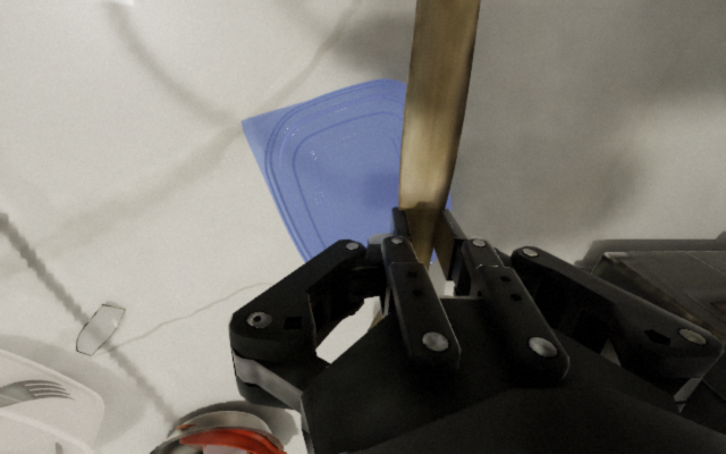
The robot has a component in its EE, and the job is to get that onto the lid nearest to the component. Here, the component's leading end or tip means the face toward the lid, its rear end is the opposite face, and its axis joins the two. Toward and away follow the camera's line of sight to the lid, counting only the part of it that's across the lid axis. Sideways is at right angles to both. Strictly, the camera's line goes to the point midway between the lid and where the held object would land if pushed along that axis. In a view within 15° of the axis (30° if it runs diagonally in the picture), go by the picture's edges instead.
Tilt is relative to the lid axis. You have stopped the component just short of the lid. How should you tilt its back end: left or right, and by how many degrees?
Right, 8°
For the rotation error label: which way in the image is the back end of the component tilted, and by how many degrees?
Left, 8°
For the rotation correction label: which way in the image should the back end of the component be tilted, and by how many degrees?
Right, 8°
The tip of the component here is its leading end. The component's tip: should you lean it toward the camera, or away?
toward
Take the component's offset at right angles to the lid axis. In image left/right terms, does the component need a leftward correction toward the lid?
Yes
